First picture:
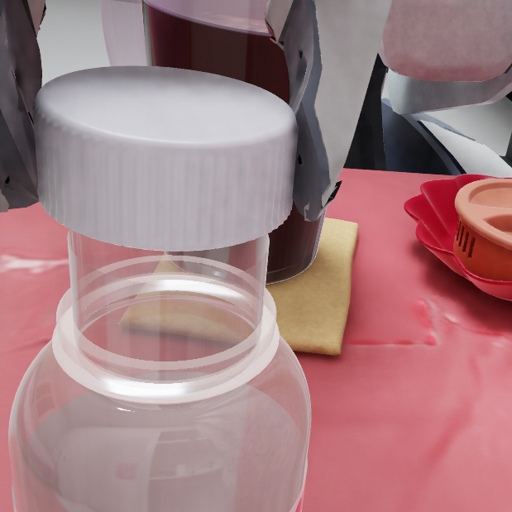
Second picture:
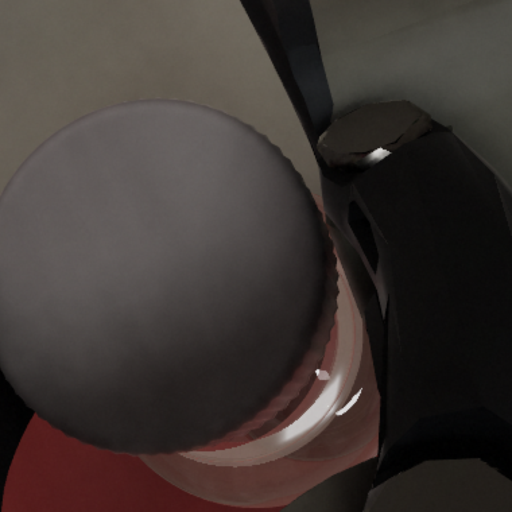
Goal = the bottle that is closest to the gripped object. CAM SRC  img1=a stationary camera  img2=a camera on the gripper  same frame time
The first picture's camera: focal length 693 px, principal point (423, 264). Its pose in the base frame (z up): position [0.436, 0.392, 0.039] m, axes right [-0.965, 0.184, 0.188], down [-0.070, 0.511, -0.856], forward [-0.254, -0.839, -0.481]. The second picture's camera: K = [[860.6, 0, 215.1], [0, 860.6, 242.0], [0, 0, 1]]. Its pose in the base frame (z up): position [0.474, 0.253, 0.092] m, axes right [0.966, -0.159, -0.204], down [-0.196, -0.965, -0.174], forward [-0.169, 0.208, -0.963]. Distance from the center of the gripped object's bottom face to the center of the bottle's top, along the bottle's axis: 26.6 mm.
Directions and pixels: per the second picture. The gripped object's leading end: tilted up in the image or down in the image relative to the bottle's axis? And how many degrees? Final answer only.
up, 1°
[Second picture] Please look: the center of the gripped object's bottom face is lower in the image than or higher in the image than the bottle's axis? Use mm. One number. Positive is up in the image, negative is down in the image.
3.8
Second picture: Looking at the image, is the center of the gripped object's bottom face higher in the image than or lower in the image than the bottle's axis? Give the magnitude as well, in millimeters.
higher, 3.8 mm
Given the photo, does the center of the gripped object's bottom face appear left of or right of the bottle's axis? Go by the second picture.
left
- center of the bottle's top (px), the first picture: (172, 305)
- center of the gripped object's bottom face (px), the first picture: (172, 195)
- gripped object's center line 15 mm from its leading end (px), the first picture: (173, 114)
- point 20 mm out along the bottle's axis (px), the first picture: (173, 217)
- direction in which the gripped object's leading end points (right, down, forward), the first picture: [-0.18, 0.86, 0.47]
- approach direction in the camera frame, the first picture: [-0.19, 0.86, 0.48]
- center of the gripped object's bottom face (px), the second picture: (178, 286)
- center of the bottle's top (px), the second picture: (223, 330)
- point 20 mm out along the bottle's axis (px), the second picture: (195, 319)
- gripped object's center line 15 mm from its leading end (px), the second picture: (147, 271)
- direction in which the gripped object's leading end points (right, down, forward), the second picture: [0.20, 0.16, 0.97]
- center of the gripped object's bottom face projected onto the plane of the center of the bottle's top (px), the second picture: (218, 306)
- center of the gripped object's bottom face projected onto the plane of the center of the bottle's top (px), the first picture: (170, 316)
